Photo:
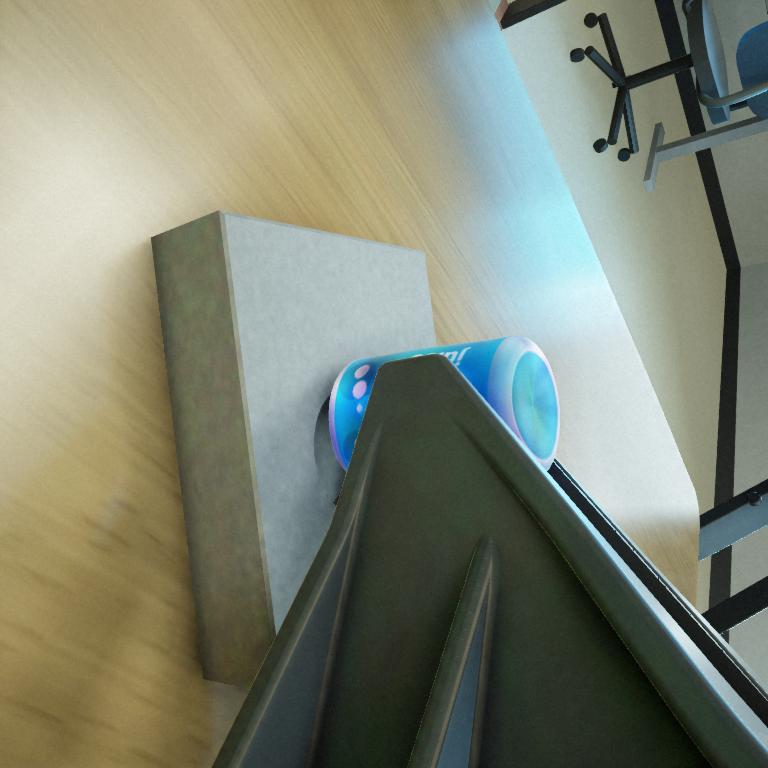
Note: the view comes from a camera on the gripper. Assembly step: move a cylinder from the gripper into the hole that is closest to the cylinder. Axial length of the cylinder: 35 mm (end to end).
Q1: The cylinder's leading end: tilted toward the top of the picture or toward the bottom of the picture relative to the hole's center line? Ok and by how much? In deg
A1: 1 degree up
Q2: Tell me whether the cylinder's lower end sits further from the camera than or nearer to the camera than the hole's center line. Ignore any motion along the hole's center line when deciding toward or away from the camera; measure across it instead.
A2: nearer
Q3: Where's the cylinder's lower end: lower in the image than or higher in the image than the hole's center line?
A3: higher
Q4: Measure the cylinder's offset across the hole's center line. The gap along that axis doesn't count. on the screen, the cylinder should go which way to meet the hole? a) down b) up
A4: a
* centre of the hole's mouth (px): (355, 448)
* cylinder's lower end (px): (358, 421)
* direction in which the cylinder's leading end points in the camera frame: [-0.80, 0.10, 0.59]
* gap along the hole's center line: 3.3 mm
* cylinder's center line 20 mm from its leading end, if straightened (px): (453, 410)
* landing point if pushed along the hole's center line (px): (344, 422)
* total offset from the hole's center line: 5.5 mm
